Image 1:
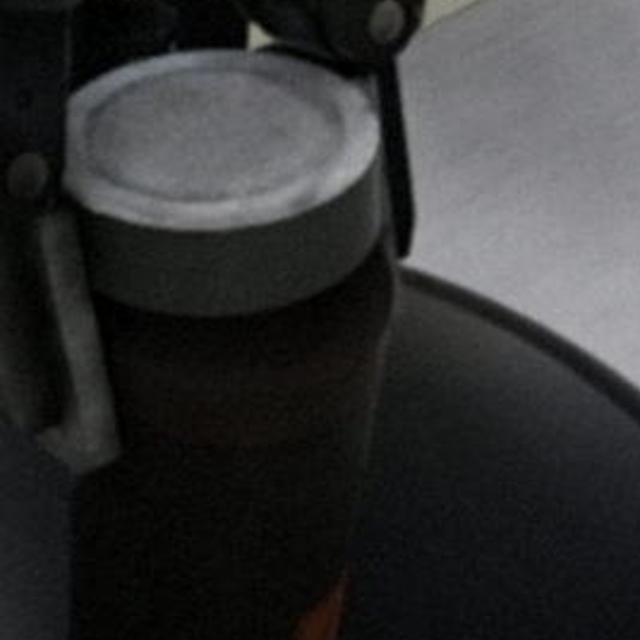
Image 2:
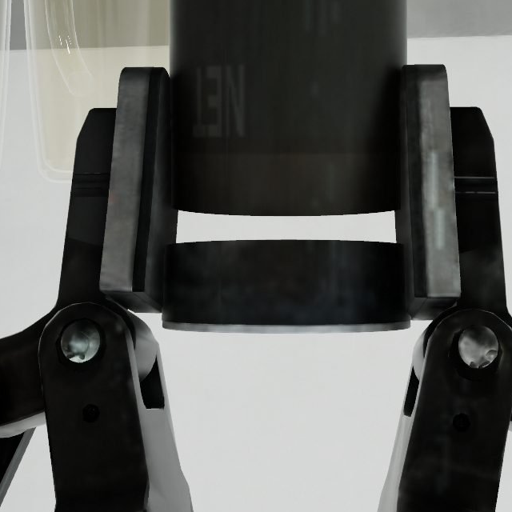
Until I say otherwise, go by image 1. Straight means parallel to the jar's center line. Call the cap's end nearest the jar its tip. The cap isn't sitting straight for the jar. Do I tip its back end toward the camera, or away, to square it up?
Toward
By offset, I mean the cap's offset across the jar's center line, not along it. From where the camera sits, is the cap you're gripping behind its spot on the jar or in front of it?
Behind
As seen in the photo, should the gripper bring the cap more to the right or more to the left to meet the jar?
It should bring it more to the right.
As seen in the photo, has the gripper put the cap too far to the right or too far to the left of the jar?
It has put it too far to the left.
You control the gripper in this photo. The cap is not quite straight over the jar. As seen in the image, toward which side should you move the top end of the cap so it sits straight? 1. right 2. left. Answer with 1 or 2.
1
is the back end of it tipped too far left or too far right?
left
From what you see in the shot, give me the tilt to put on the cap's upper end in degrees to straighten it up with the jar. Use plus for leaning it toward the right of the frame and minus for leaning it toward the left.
7°
